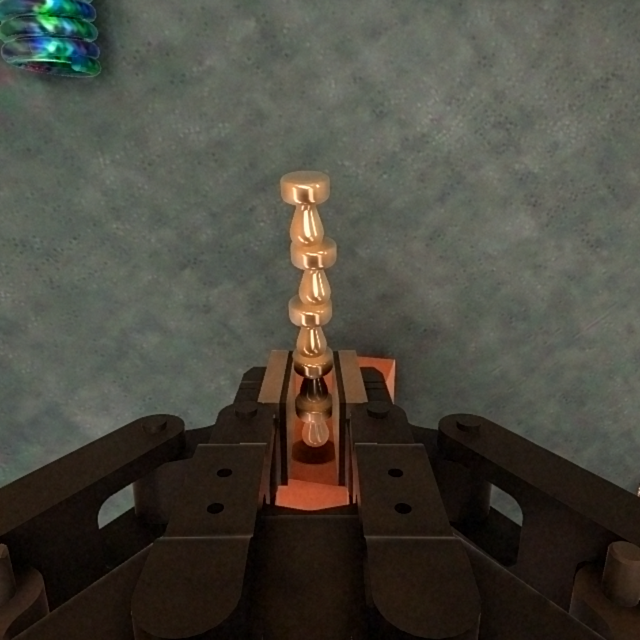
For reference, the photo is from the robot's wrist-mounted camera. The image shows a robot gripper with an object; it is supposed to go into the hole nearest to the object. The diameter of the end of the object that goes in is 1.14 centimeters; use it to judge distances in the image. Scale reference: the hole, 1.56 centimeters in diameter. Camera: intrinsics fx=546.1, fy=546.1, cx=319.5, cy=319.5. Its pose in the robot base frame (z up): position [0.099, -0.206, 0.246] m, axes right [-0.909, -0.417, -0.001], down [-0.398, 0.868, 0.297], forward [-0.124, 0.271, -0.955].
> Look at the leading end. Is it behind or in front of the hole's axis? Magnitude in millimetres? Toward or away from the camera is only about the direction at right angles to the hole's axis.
3.6 mm in front
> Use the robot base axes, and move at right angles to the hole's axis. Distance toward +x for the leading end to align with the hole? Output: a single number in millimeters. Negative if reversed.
+0.4
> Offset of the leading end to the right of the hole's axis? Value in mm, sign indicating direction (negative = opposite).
+0.4
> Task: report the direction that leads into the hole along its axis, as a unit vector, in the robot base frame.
[-0.42, 0.91, 0.00]
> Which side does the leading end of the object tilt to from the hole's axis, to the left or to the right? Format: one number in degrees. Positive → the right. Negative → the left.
+1
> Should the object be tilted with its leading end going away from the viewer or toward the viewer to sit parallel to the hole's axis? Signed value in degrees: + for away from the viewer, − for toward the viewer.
-14
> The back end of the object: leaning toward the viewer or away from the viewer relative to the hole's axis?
Toward
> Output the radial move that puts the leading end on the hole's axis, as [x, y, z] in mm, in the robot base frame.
[0.4, 0.2, -3.6]
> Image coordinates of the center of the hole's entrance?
(314, 450)
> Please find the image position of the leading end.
(315, 440)
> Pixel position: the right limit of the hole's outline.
(339, 450)
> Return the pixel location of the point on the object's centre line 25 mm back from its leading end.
(313, 375)
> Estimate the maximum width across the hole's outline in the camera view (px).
49
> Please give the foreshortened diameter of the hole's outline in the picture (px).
26
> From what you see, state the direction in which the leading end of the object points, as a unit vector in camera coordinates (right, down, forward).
[0.02, 0.85, 0.52]
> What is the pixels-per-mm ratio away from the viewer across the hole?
1.6
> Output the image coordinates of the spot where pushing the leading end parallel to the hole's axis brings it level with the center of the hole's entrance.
(315, 456)
